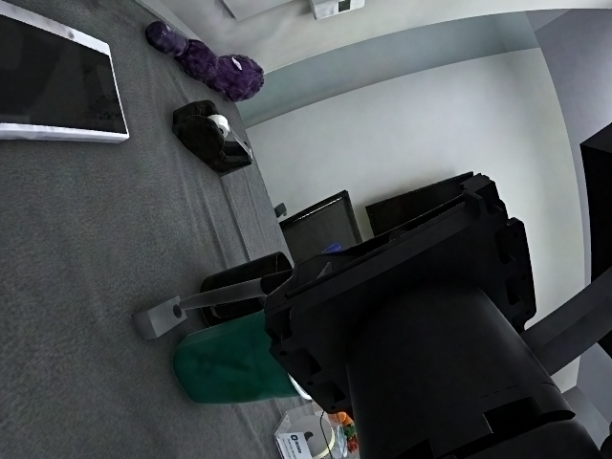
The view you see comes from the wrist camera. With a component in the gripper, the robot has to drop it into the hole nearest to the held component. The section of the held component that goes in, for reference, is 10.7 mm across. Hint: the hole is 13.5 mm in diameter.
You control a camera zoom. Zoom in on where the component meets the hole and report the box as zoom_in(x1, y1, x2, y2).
zoom_in(120, 260, 220, 360)
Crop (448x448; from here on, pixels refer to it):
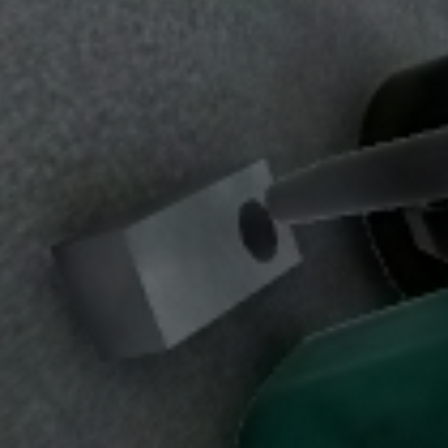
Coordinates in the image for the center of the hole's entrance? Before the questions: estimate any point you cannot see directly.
(258, 230)
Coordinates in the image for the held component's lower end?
(279, 202)
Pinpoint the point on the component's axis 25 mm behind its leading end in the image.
(348, 184)
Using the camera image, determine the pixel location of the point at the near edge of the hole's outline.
(240, 235)
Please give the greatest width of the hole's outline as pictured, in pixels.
64
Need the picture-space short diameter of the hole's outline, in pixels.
35
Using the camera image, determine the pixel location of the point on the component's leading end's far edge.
(296, 198)
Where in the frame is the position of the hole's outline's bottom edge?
(266, 262)
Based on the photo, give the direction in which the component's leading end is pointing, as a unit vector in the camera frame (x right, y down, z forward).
[-0.81, 0.31, 0.50]
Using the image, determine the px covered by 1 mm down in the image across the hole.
4.8
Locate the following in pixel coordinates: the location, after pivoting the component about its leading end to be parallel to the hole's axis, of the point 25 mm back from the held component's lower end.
(377, 176)
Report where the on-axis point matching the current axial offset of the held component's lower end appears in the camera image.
(295, 221)
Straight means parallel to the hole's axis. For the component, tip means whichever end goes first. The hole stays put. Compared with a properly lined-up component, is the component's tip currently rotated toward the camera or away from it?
The tip is rotated 21° away from the camera.
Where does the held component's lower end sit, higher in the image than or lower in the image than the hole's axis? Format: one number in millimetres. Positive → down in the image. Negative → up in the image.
-4.5
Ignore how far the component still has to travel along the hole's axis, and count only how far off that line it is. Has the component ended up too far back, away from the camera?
No
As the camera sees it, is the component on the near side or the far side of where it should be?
the near side
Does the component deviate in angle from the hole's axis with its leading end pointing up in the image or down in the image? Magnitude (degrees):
0 degrees
